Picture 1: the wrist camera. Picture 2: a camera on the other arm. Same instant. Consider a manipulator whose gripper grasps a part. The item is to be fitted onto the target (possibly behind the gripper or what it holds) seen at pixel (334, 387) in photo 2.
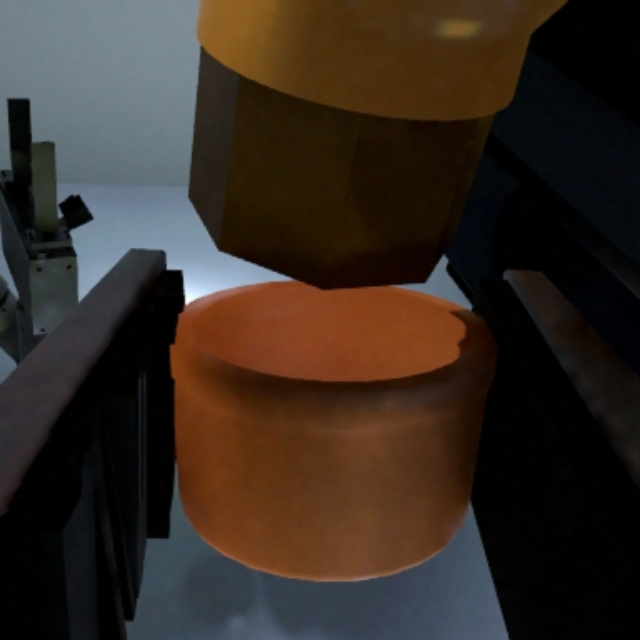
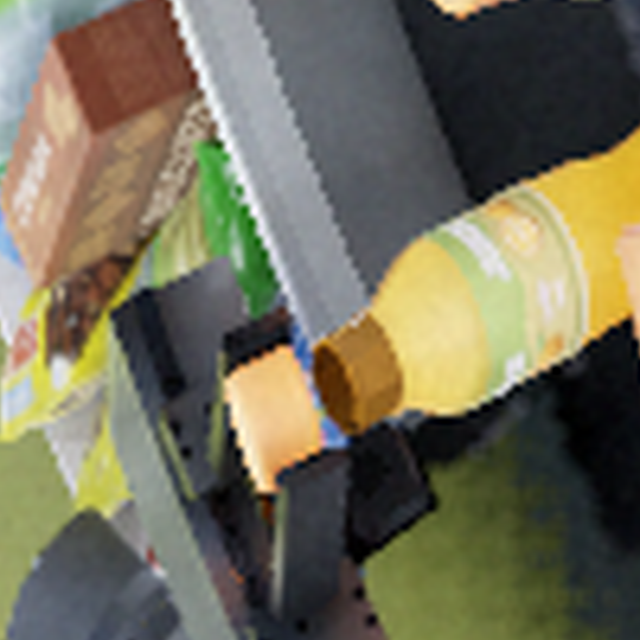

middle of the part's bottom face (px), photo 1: (330, 326)
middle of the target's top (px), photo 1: (323, 219)
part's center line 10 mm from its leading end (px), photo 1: (325, 420)
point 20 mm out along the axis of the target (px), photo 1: (288, 378)
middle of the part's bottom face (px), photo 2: (304, 406)
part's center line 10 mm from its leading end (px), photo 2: (273, 422)
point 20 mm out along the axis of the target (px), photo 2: (278, 421)
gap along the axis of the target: 7 mm
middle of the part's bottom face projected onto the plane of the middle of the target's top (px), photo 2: (324, 394)
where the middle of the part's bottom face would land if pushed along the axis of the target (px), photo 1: (346, 262)
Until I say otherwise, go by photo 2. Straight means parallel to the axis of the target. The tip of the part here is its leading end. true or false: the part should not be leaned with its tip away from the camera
false
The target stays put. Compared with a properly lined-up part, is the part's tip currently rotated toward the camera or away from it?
The tip is rotated 17° toward the camera.
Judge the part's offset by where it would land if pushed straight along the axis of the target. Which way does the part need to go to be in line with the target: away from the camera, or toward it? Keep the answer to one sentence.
It needs to go toward the camera.
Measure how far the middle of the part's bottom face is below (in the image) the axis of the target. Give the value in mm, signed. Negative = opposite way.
0
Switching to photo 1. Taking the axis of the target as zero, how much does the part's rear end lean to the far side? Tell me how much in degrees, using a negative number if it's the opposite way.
-14
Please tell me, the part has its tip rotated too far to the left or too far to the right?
Too far to the left.
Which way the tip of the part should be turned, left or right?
It should be turned to the right.
